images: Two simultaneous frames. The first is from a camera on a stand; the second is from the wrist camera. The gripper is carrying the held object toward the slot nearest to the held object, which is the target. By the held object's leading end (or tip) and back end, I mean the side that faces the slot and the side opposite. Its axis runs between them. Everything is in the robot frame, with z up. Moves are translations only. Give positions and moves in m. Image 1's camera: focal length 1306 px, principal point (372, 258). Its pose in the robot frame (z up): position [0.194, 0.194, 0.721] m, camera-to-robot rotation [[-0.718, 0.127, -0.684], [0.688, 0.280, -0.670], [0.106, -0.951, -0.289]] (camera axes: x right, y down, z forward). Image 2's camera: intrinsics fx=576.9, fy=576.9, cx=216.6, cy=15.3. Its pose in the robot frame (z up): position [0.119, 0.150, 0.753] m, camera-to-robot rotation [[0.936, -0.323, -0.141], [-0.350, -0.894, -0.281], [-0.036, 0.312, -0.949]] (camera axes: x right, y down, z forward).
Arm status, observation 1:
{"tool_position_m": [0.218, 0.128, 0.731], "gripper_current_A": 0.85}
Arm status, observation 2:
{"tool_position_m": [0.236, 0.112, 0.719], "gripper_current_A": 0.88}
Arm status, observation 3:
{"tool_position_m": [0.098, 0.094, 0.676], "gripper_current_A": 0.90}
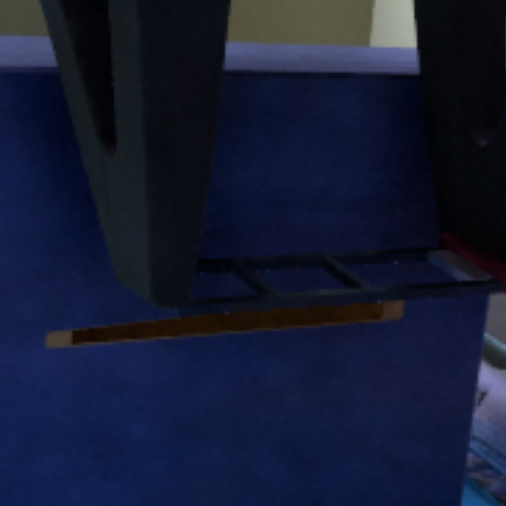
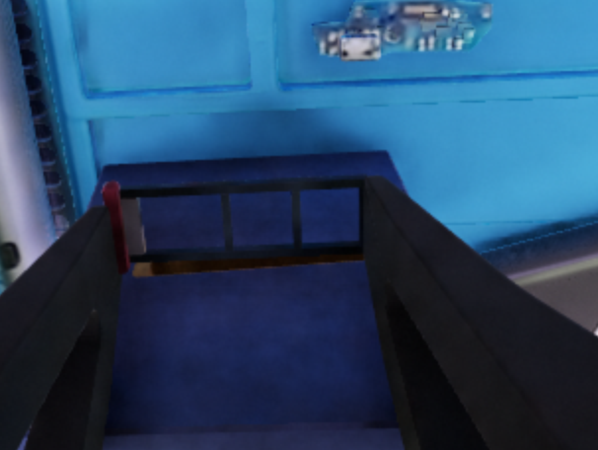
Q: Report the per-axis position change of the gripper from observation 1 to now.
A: [-0.120, -0.034, -0.055]

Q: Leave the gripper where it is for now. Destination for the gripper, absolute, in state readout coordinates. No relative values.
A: [0.098, 0.094, 0.676]

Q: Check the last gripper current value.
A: 0.90 A

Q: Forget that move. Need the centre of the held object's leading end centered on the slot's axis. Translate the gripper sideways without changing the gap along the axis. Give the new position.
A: [0.101, 0.093, 0.664]
